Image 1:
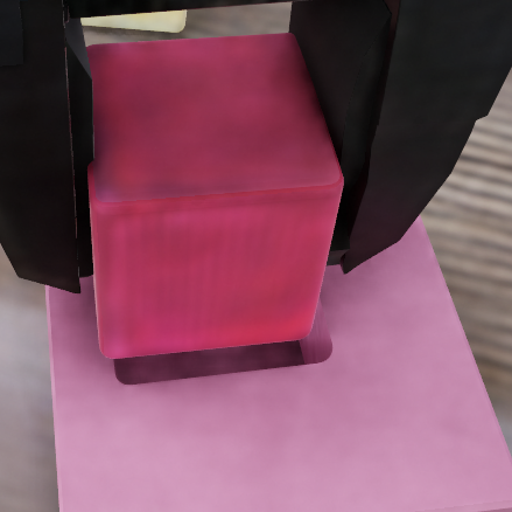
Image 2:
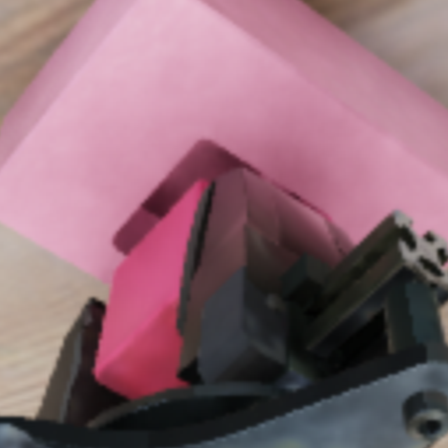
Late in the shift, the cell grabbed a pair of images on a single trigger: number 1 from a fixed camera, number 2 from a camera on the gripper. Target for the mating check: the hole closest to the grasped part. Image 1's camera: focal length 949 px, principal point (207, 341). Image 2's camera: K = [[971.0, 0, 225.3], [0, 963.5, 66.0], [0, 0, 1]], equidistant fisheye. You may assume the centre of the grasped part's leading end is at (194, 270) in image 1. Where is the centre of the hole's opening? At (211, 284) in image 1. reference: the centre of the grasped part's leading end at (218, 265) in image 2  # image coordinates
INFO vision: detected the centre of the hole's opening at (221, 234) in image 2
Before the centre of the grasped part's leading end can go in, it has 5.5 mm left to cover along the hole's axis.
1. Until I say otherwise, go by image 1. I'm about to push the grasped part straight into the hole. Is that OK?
No. Shift the grasped part 3 mm right and 2 mm to the far side. Then guide it straight in.
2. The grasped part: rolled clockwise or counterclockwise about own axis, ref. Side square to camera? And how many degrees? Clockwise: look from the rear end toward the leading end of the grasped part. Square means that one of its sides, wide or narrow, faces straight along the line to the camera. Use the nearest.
counterclockwise, 10 degrees
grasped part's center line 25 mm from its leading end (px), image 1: (201, 137)
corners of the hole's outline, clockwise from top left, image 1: (97, 213), (292, 198), (337, 363), (116, 386)
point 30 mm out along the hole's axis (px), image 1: (223, 134)
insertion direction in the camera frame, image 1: [-0.05, 0.58, 0.81]
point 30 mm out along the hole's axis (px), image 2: (220, 345)
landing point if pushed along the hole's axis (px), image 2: (218, 247)
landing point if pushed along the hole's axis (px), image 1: (193, 294)
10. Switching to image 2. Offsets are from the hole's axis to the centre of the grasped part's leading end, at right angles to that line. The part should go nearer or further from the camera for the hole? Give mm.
Nearer, 3 mm.
